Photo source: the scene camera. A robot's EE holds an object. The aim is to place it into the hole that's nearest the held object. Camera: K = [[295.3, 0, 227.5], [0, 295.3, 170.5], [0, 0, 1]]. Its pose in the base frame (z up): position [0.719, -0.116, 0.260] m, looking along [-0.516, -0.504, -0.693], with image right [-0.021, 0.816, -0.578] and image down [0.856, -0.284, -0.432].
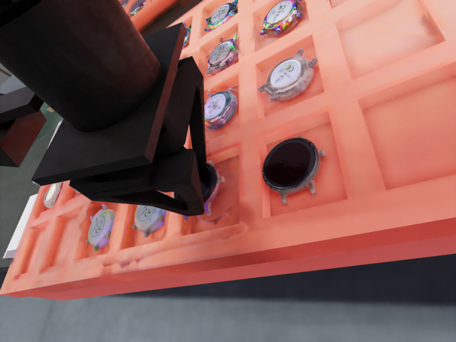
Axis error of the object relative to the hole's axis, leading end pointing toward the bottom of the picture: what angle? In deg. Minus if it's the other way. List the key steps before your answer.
Leading end at (201, 191)
10 mm back along its center line: (193, 185)
If it were straight, that would be at (193, 186)
The difference has a component of 1.2 px toward the top of the picture
At about 1.28 px/mm, that's 1.2 / 1.28 = 0.9 mm
Its rear end leans asin(0.9 / 10) = 5° that way, so its leading end points toward the bottom of the picture
=> 5
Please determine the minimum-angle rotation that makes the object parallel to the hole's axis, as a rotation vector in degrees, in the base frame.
[4, 4, 0]
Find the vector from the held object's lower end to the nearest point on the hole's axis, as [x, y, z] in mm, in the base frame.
[-0.1, 7.0, 0.0]
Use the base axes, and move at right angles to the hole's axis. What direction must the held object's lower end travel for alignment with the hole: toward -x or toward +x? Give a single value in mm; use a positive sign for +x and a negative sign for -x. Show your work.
Move toward the bottom of the picture ≈ -4.4 mm, along [0.79, -0.62, 0.00]
Move further from the camera ≈ -5.4 mm, along [-0.62, -0.79, 0.00]
x: -4.4 × 0.79 + -5.4 × -0.62 = -0.1 mm
=> -0.1
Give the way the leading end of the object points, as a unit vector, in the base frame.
[0.06, -0.07, -1.00]
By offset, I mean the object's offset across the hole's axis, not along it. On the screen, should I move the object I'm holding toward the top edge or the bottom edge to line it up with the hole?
top
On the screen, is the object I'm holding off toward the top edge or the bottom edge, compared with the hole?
bottom
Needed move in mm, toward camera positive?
5.4 mm
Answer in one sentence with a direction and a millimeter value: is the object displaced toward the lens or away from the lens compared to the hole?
It is displaced 5.4 mm away from the lens.
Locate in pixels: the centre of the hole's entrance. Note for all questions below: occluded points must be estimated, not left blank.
(210, 190)
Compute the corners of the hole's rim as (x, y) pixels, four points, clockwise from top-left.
(188, 164), (239, 144), (239, 223), (180, 237)
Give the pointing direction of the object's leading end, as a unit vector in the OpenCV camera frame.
[0.52, 0.50, 0.69]
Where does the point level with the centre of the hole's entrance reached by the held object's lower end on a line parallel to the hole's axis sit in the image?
(203, 192)
